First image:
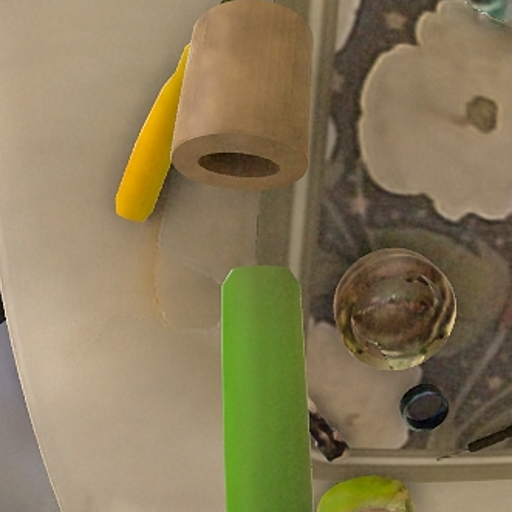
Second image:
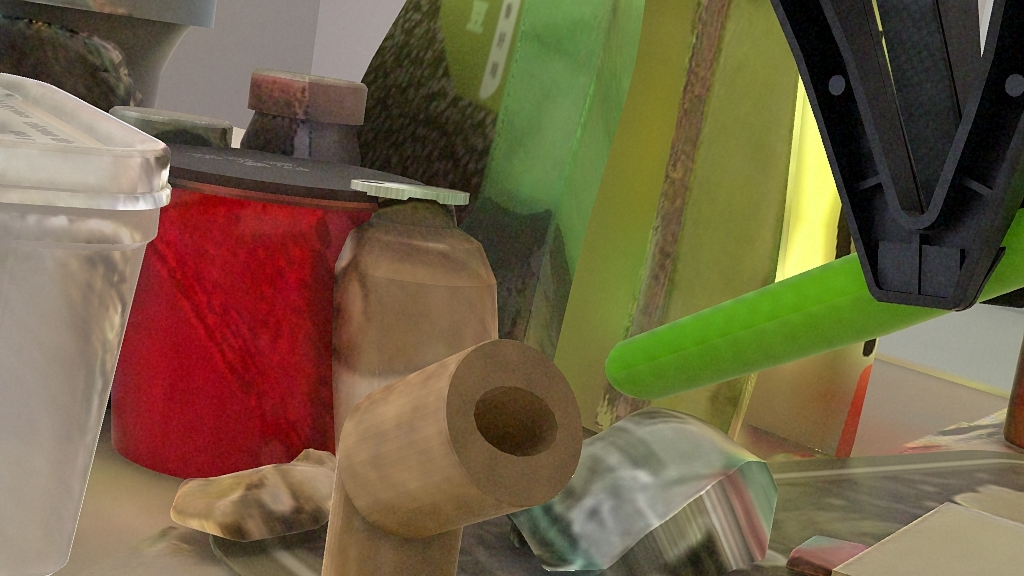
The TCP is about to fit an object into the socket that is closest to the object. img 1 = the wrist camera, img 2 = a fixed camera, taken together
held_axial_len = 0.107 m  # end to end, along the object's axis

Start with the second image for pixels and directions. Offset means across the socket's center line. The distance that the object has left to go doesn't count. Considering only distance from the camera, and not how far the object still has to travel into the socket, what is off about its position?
It is too far from the camera
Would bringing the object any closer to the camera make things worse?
No
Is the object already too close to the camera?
No
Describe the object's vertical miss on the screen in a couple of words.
Too far up
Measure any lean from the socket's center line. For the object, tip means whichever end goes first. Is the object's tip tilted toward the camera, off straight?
Yes.
